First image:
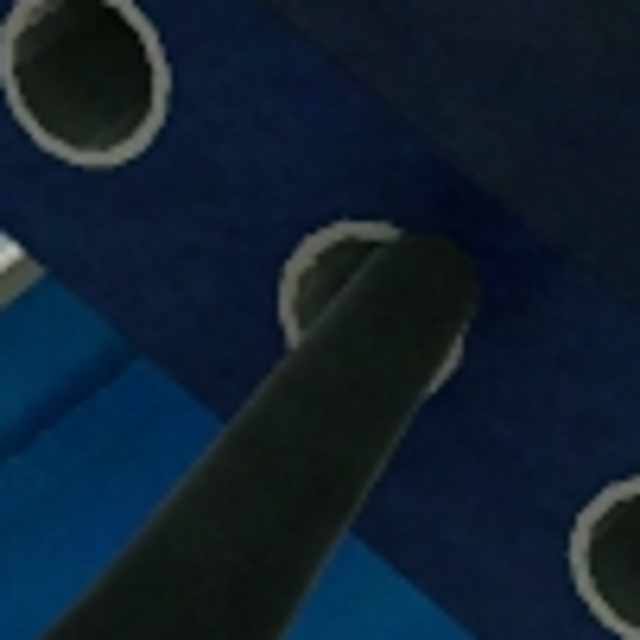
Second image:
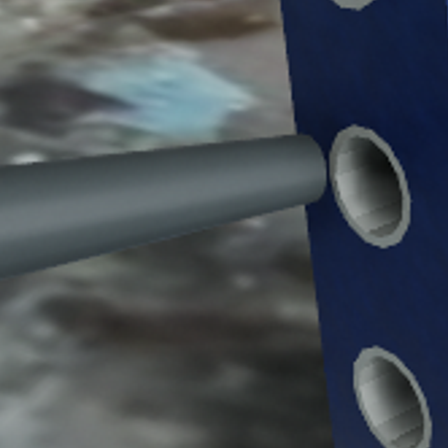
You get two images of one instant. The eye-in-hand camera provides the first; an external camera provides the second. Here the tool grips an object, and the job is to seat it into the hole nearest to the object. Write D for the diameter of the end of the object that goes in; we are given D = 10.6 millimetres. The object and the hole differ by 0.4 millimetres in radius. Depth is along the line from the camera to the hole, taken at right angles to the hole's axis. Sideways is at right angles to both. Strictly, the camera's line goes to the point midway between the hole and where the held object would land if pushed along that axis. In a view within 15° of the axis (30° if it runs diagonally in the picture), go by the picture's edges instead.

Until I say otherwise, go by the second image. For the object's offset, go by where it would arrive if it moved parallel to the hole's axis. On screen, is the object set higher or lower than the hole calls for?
higher

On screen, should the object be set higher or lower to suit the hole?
lower

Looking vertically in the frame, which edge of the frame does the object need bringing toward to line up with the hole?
The bottom edge

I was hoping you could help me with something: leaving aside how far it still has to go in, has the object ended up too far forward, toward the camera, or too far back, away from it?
back

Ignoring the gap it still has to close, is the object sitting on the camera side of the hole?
No

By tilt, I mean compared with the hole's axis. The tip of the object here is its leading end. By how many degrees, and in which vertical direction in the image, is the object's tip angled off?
7.5° down

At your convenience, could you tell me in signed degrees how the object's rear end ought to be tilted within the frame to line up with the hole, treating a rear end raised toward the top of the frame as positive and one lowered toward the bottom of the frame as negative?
-7.5°

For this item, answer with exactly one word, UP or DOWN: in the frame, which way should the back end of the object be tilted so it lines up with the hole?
DOWN
